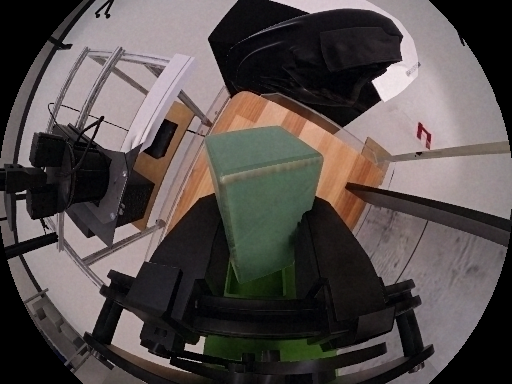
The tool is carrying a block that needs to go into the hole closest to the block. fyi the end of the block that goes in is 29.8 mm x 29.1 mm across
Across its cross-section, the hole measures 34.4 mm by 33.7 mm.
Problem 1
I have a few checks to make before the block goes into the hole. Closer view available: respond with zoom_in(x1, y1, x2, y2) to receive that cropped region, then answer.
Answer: zoom_in(130, 40, 380, 290)
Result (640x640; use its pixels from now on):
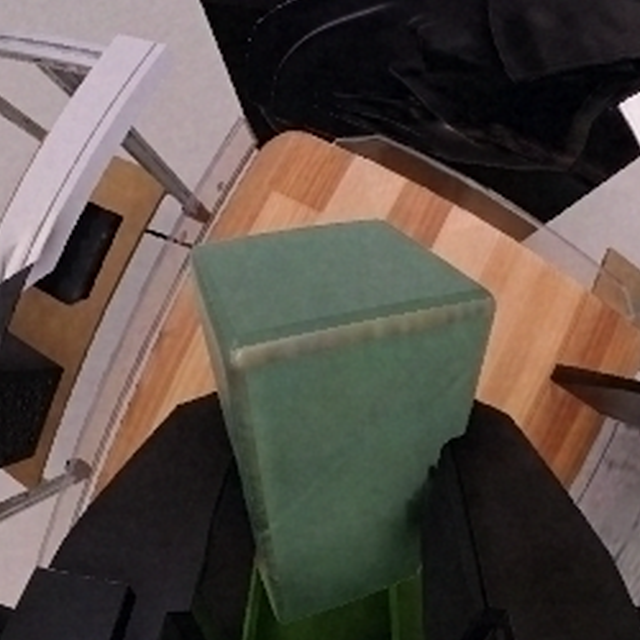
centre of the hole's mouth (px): (325, 590)
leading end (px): (326, 545)
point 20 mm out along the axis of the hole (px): (327, 545)
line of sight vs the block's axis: 31°
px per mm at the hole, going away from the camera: 3.5
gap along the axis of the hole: 19.4 mm
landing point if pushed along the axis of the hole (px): (324, 589)

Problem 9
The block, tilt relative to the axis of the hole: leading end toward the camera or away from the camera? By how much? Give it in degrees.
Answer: 3° away

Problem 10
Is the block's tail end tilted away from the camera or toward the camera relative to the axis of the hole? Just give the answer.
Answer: toward

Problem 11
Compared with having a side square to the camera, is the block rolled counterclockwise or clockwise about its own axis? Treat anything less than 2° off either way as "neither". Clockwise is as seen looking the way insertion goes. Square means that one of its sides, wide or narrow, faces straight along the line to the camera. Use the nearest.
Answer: counterclockwise

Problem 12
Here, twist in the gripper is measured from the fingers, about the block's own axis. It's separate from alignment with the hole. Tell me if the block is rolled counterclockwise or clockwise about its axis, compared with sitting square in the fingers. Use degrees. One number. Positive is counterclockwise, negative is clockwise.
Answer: +24

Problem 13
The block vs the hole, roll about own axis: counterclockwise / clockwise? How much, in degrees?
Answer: 23° counterclockwise
